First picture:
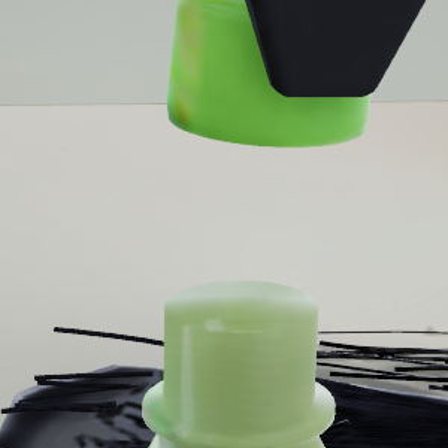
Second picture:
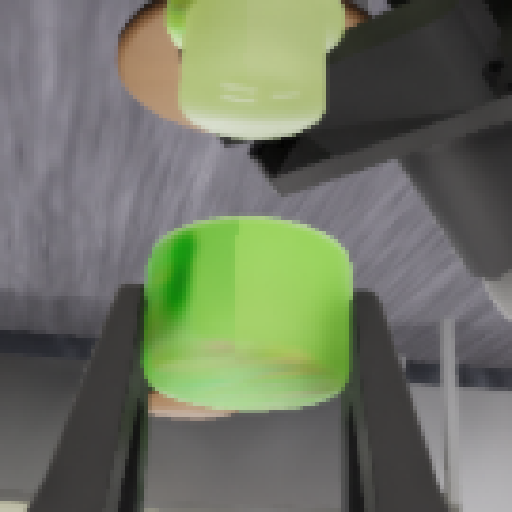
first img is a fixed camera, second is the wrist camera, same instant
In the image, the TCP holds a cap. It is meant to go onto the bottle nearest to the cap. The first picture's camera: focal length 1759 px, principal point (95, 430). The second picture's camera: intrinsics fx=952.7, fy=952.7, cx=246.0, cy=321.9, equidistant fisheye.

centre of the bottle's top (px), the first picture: (241, 306)
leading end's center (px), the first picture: (266, 121)
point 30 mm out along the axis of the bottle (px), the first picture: (244, 119)
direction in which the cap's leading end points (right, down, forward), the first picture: [-0.04, 0.91, 0.41]
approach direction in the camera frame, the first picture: [0.02, 0.90, 0.43]
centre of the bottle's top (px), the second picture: (252, 104)
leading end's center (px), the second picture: (249, 263)
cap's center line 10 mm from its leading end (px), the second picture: (247, 326)
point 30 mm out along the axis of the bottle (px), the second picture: (249, 275)
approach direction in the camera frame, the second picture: [0.02, -0.95, 0.31]
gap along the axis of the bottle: 29.3 mm
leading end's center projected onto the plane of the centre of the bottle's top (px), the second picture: (252, 94)
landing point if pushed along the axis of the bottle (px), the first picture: (262, 304)

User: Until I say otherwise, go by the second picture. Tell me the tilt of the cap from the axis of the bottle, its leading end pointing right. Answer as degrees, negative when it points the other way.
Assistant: +1

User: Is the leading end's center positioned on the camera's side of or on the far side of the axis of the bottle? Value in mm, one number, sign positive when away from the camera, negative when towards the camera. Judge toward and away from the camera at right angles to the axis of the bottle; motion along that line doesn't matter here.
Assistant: -3.3

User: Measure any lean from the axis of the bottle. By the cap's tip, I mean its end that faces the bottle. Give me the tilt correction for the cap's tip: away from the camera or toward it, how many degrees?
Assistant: Toward the camera, 4°

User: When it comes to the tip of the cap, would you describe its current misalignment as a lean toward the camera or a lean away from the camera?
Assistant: Away
